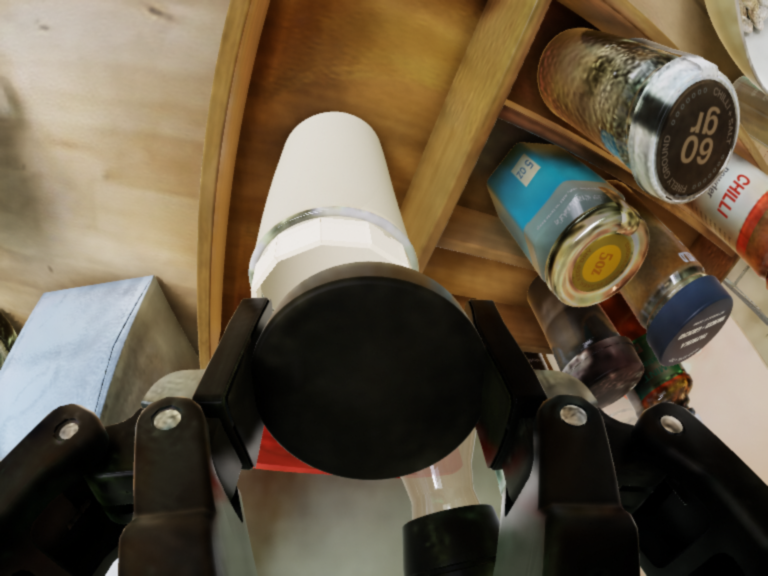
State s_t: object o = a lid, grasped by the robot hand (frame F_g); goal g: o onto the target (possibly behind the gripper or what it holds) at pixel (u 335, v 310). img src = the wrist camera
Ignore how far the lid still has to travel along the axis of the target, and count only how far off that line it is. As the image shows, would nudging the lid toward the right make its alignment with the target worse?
Yes
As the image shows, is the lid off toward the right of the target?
Yes
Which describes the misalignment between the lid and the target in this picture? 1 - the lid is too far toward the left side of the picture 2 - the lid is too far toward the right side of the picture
2
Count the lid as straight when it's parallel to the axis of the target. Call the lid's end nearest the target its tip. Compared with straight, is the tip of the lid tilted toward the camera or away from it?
The tip is tilted 25° away from the camera.
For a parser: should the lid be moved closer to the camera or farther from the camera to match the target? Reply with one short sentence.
It should be moved closer to the camera.
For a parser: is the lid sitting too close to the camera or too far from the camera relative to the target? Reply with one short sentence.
It is too far from the camera.
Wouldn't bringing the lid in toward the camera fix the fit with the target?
Yes
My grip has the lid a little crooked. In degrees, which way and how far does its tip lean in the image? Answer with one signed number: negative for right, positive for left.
-4°
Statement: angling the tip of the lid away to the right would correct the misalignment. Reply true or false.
false
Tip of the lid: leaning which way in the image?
Right
